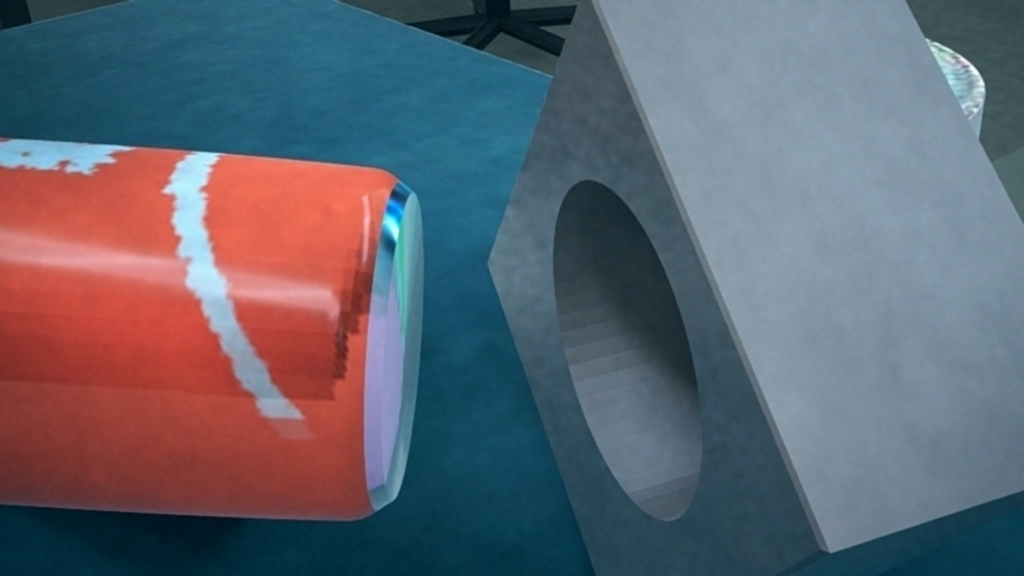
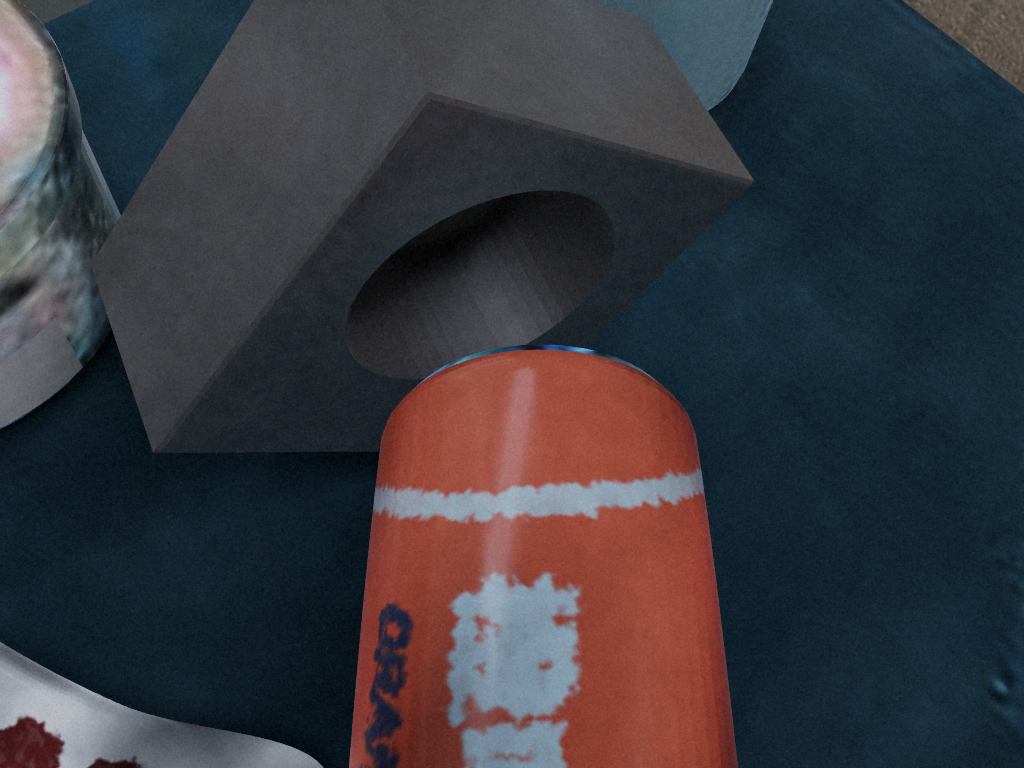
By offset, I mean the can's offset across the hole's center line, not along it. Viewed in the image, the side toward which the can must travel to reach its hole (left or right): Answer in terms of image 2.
Right
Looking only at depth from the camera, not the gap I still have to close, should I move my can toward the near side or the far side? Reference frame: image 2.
Toward the far side.
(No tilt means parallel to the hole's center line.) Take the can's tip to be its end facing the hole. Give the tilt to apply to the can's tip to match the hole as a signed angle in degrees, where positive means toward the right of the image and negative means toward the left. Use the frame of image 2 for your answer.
-21.5°
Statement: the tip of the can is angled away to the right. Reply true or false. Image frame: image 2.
true
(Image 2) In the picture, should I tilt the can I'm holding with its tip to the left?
Yes
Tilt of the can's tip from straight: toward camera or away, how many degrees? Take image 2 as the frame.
Away, 12.4°
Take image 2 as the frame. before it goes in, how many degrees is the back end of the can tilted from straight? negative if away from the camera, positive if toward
+12.4°
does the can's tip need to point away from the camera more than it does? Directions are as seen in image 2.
no
